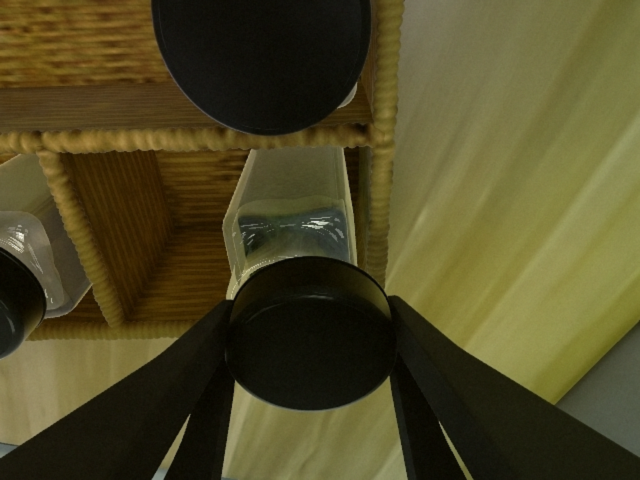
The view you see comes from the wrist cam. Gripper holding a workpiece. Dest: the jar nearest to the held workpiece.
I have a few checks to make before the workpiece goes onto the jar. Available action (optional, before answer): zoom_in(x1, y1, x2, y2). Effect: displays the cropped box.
zoom_in(170, 150, 460, 440)
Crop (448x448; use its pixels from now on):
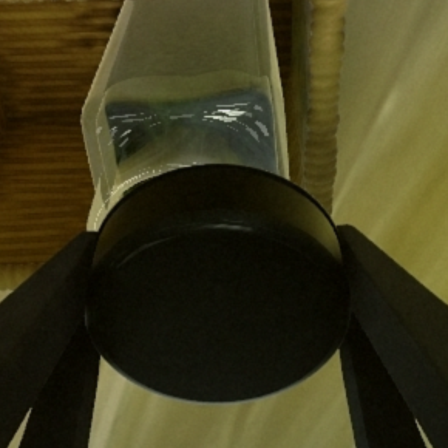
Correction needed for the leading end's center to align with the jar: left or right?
Left
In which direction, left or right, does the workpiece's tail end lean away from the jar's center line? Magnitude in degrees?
Right, 1 deg
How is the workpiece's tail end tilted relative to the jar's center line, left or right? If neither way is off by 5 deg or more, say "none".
none
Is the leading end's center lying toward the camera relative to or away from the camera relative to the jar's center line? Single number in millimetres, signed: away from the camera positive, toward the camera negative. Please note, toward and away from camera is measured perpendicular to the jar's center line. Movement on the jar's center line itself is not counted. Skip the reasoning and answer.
-3
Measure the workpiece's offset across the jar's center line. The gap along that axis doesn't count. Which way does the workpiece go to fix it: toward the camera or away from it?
Away from the camera, 3 mm.
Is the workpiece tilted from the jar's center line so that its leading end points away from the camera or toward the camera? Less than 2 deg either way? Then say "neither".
neither
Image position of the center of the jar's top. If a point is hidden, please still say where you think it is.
(185, 244)
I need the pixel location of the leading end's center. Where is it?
(218, 265)
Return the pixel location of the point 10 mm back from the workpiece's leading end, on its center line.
(218, 308)
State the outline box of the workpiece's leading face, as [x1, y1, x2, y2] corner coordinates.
[93, 162, 342, 348]
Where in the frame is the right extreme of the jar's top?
(285, 249)
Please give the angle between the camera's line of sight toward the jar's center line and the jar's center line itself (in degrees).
42 deg
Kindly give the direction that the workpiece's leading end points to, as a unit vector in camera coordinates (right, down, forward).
[-0.02, -0.52, 0.85]
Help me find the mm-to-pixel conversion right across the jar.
5.3
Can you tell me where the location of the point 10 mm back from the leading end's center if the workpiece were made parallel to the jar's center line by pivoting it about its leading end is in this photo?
(216, 308)
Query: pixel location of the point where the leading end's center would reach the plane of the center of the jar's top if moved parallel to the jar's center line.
(219, 235)
